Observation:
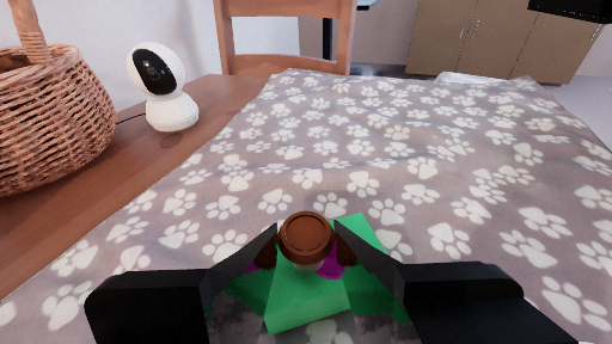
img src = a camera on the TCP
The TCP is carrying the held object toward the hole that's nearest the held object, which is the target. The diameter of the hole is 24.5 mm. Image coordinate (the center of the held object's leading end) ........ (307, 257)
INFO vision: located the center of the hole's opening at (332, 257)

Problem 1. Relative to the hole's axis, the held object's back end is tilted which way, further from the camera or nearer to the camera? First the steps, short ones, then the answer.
Lower end at (307, 257)
30 mm back along its center line: (305, 233)
If it were straight, that would be at (305, 226)
The difference has a component of 6.6 px nearer to the camera
At about 1.52 px/mm, that's 6.6 / 1.52 = 4.3 mm
Its back end leans asin(4.3 / 30) = 8° that way, so its lower end points further from the camera
Answer: Nearer

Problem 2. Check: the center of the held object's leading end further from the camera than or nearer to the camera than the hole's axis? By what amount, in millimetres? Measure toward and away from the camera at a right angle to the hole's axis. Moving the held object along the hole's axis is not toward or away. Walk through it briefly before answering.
Lower end at (307, 257), hole at (332, 257)
Gap along the axis ≈ 2.5 mm
Pushed straight in, it lands at (308, 260)
Its miss has a component of 2.5 px nearer to the camera
Scale that way ≈ 1.45 px/mm
Offset = 2.5 / 1.45 = 1.7 mm
Answer: Nearer, 1.7 mm

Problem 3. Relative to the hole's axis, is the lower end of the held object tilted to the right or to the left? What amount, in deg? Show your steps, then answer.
Lower end at (307, 257)
30 mm back along its center line: (305, 233)
If it were straight, that would be at (305, 226)
The difference has a component of 0.0 px to the right
At about 1.87 px/mm, that's 0.0 / 1.87 = 0.0 mm
Its back end leans asin(0.0 / 30) = 0° that way
Answer: 0°
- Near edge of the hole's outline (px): (333, 276)
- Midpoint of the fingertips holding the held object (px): (306, 230)
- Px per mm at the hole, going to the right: 1.6
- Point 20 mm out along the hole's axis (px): (333, 238)
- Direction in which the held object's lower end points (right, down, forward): [0.05, 0.68, 0.73]
